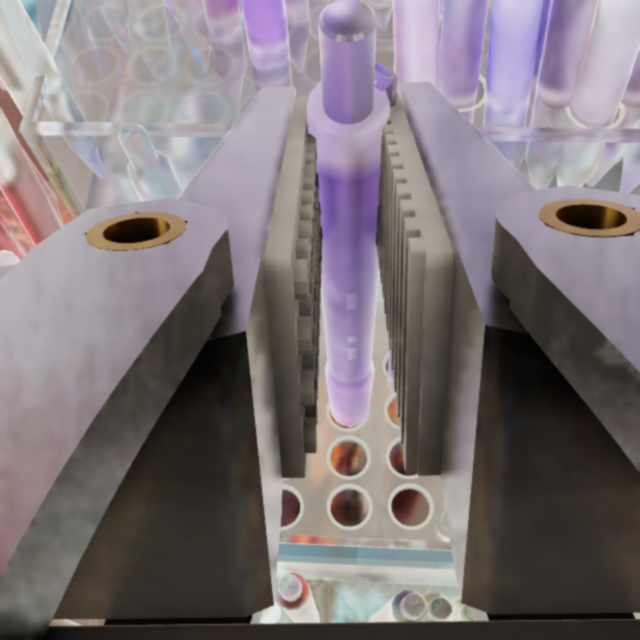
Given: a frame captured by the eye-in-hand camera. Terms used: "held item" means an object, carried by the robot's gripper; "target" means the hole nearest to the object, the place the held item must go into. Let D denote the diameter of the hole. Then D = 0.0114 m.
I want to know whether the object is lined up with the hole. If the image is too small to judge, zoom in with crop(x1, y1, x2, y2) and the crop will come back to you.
crop(290, 370, 420, 500)
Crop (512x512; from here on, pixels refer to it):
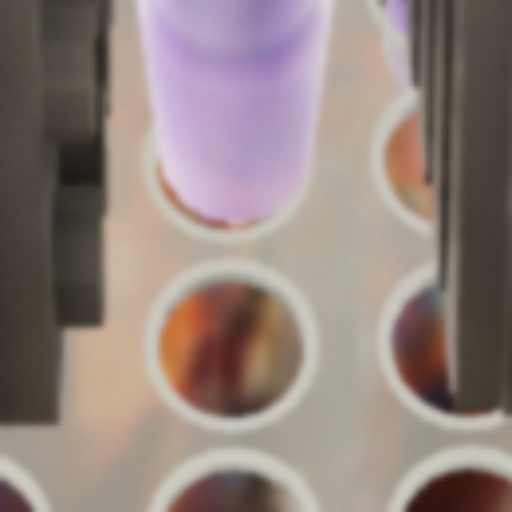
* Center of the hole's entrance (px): (231, 343)
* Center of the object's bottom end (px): (236, 215)
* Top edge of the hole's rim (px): (229, 271)
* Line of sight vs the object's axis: 16°
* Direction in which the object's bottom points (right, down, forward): [0.04, 0.42, 0.91]
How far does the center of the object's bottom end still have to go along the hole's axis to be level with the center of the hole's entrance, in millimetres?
Unclear when looking along the axis: roughly 13 to 37 mm. A look from the side would help.
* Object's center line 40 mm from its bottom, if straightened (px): (236, 23)
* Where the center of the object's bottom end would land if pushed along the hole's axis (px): (236, 293)
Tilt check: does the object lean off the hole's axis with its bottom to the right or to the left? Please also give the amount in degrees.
0°
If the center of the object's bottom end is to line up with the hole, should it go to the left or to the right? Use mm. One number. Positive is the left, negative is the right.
0.5
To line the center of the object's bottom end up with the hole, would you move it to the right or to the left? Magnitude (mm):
Left, 0.5 mm
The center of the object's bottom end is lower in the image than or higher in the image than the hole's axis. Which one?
Higher
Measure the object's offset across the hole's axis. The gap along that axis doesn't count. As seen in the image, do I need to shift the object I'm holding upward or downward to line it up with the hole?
downward
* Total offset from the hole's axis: 4.1 mm
